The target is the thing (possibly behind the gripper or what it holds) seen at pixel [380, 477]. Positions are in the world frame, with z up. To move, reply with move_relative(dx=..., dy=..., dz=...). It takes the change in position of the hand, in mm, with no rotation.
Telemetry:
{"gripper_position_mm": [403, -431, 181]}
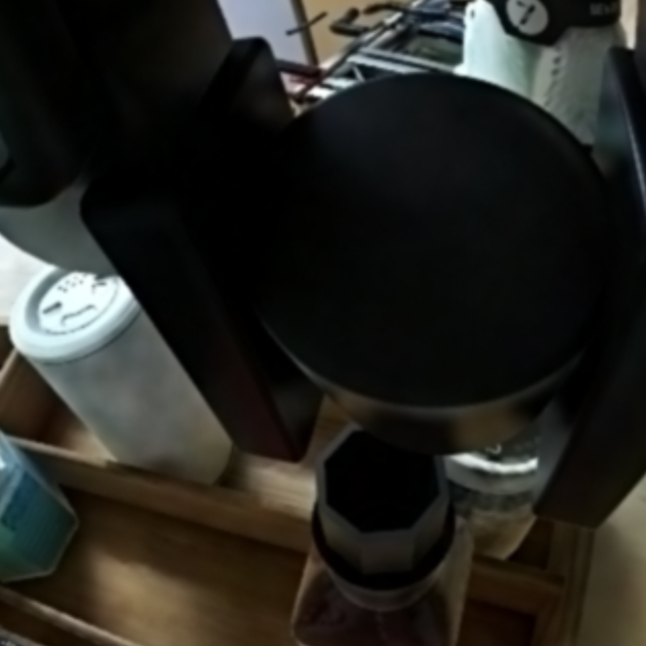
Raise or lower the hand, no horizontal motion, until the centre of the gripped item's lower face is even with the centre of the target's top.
move_relative(dx=0, dy=0, dz=-37)
